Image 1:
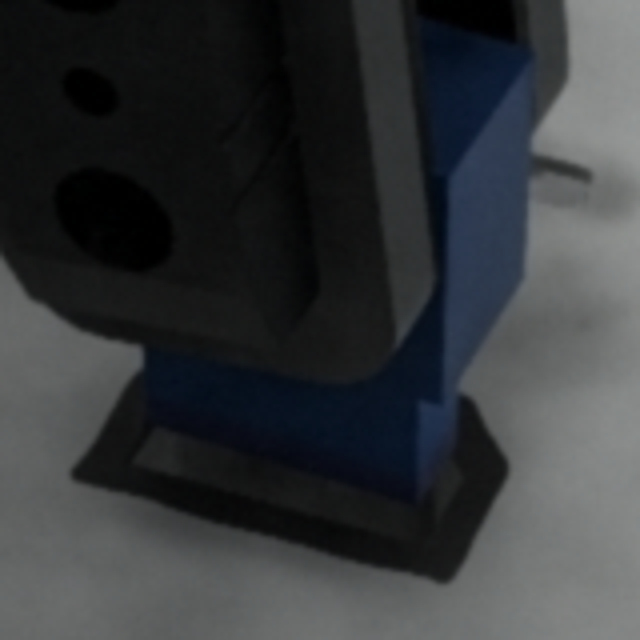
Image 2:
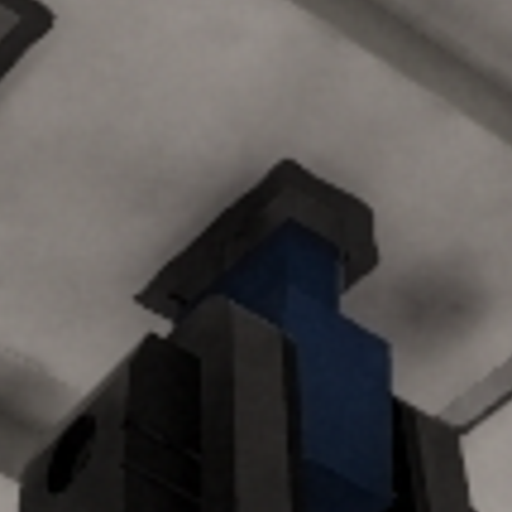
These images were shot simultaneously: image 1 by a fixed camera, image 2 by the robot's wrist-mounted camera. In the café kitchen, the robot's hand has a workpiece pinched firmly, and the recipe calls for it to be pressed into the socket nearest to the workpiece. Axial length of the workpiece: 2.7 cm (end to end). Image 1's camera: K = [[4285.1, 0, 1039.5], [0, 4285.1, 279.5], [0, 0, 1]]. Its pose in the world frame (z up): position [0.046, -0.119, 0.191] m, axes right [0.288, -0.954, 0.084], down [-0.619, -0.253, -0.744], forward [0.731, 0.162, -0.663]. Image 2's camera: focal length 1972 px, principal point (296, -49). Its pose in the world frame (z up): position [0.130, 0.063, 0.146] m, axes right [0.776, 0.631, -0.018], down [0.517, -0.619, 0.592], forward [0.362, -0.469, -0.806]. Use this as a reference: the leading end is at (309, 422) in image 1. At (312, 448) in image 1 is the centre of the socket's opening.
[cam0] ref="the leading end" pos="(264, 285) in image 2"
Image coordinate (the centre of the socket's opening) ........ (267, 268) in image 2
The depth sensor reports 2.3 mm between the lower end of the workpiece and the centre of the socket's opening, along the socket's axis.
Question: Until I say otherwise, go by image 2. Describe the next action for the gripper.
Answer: It's lined up and straight, so guide it straight in.
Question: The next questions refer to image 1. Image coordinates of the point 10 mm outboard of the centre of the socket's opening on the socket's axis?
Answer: (307, 320)
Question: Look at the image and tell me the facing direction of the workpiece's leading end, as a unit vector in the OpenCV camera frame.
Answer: [-0.11, 0.75, 0.66]
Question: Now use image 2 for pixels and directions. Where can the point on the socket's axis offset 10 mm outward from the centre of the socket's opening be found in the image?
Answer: (264, 350)
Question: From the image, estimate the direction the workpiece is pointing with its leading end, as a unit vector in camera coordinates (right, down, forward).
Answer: [0.02, -0.62, 0.79]
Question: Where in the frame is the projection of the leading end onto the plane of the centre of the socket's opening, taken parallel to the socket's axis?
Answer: (265, 266)
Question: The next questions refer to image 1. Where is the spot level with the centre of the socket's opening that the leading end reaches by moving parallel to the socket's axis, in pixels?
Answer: (310, 451)
